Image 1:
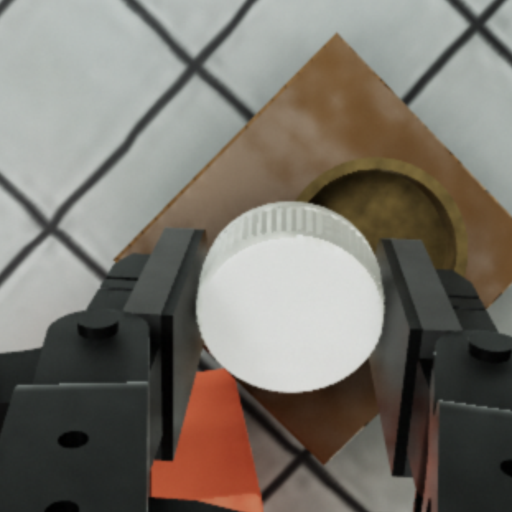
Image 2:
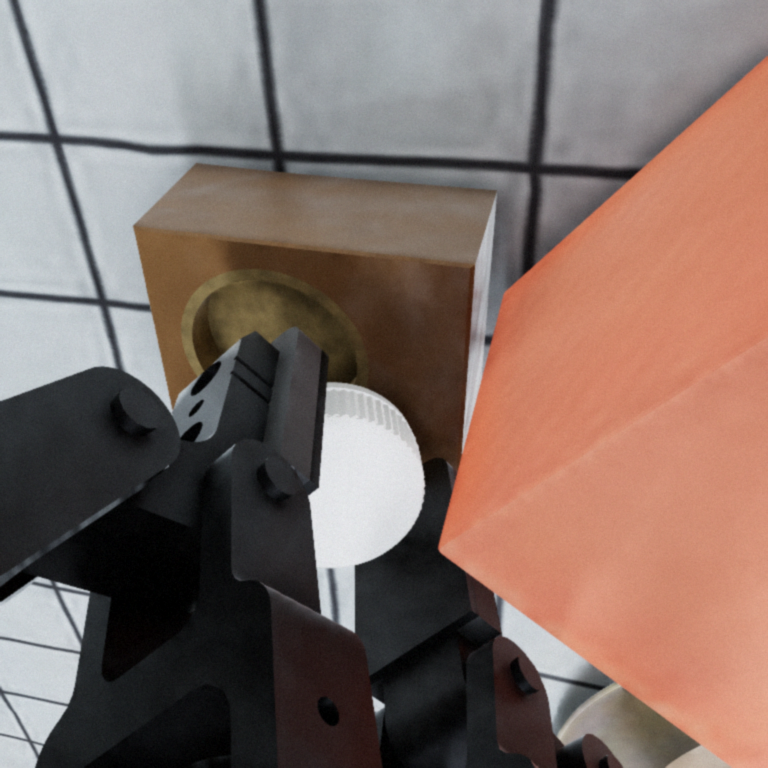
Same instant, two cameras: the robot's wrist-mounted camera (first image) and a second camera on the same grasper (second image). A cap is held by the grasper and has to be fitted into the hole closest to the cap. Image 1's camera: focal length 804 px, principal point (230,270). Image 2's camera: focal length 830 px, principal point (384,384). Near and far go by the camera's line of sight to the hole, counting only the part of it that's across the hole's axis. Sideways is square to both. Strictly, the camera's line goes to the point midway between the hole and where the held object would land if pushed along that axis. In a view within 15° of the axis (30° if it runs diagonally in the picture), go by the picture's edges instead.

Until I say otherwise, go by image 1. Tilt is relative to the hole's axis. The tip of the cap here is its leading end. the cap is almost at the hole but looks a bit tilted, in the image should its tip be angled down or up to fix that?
its tip should be angled down.
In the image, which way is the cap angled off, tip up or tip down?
Tip up
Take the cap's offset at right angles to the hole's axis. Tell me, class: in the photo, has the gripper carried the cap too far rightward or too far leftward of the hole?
It has carried it too far leftward.
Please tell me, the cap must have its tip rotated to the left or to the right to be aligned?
To the left.
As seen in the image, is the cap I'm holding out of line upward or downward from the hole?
downward
